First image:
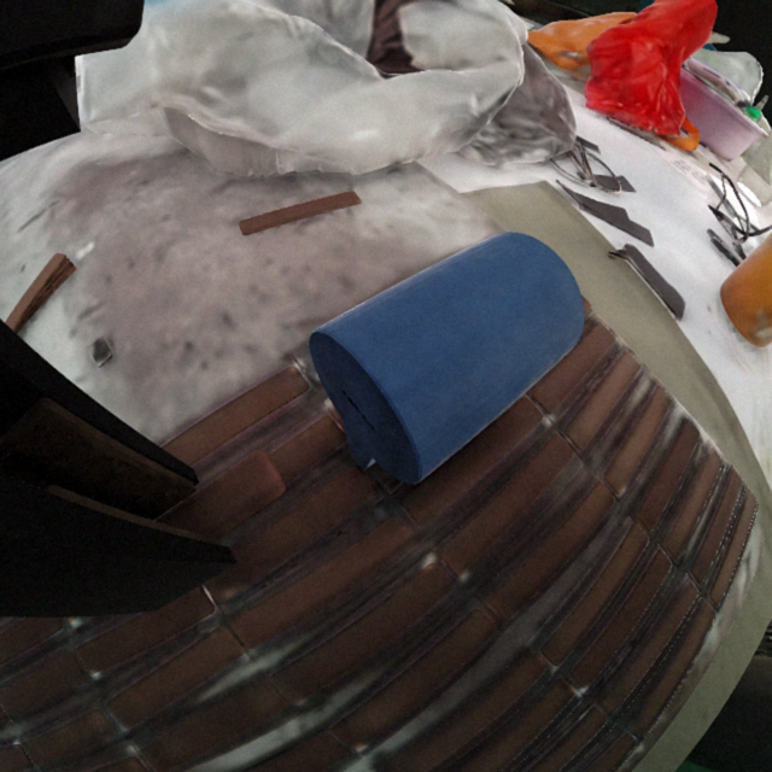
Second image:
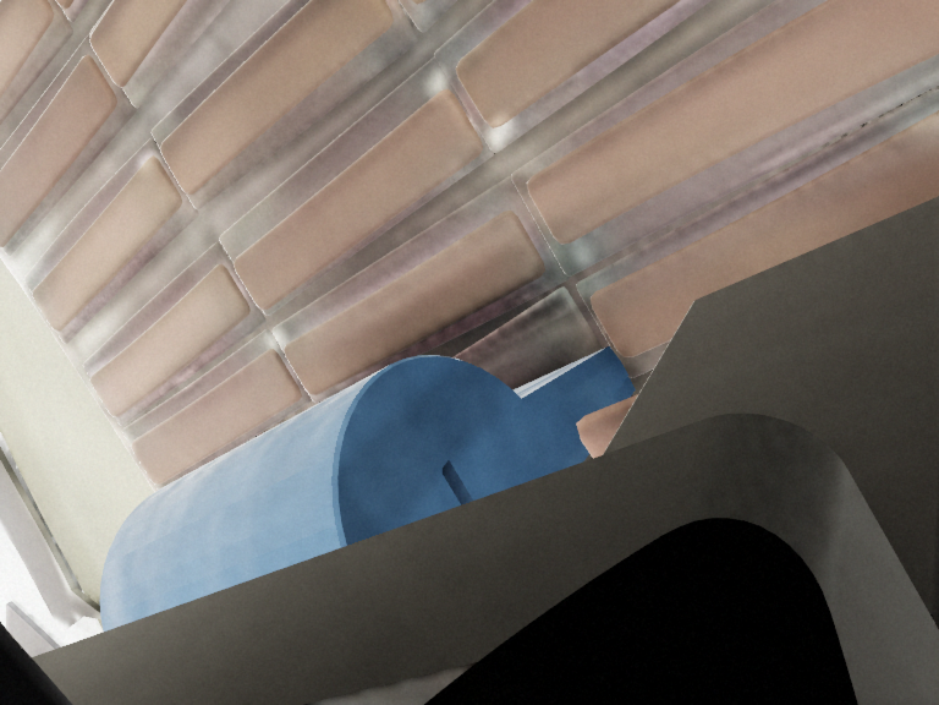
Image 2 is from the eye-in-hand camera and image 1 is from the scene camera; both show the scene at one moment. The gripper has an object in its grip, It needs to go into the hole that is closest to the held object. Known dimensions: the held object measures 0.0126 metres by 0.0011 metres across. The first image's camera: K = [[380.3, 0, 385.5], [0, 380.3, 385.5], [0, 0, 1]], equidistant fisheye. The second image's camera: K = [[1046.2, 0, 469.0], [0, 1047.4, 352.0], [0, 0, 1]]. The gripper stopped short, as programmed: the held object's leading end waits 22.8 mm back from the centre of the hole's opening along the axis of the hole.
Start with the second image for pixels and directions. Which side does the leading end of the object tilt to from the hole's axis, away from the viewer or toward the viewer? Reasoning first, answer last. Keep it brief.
If it were straight, the object would be seen about 52° from end-on
It's seen about 61° from end-on
Its tail end leans 61 - 52 = 9° away from the viewer, so its leading end points toward the viewer
Answer: toward
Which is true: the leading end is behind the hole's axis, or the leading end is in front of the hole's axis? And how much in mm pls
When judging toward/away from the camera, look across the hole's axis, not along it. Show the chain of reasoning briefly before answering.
The second image: leading end at (597,467), hole at (471,509)
The first image: leading end at (274,466), hole at (359,411)
Let g be the gap along the axis, d the offset away from the second image's camera, and s the offset downward in the second image
s ≈ 0.3 mm
In the second image it looks 14.7 mm out along the axis: 0.71 g + 0.7 d = 14.7
In the first image it looks 21.5 mm out along the axis: 0.97 g + 0.25 d = 21.5
Solving: g = 22.7 mm, d = -2.0 mm
Answer: 2.0 mm in front
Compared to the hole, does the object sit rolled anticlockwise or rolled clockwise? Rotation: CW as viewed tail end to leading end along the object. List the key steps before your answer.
Across its leading end, its midline runs from (570,426) to (624,506)
Matched to the hole, that would run from (573,421) to (622,512)
So it's rolled about 12° anticlockwise
Answer: anticlockwise
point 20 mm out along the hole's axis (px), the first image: (286,460)
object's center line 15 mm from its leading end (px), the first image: (220,502)
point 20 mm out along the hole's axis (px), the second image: (589,467)
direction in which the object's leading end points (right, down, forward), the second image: [-0.77, 0.35, 0.54]
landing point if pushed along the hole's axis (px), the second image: (461,515)
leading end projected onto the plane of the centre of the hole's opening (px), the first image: (360,408)
